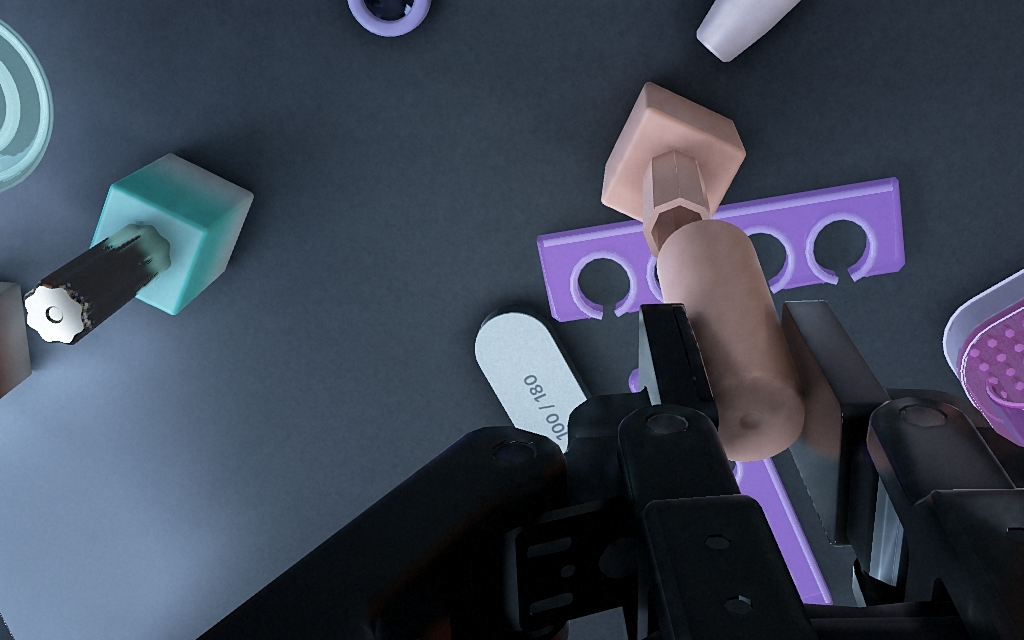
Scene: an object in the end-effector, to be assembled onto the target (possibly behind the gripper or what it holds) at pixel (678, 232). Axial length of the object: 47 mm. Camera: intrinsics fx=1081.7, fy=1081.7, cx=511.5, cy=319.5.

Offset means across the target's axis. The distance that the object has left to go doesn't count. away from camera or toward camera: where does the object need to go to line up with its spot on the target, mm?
toward camera, 2.6 mm
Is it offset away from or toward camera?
Away
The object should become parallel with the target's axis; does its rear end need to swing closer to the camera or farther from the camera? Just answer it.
closer
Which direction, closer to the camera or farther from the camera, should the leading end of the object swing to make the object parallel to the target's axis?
farther
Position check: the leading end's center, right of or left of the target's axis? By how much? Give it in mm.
right, 4.1 mm
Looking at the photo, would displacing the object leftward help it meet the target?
Yes
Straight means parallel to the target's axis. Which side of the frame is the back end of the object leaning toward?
Right
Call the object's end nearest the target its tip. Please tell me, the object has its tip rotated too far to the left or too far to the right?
Too far to the left.
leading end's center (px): (706,263)
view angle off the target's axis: 16.7°
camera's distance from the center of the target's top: 21.3 cm
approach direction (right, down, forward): [0.11, -0.36, 0.93]
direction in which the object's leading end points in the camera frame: [0.01, -0.53, 0.85]
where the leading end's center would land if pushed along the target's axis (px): (702,241)
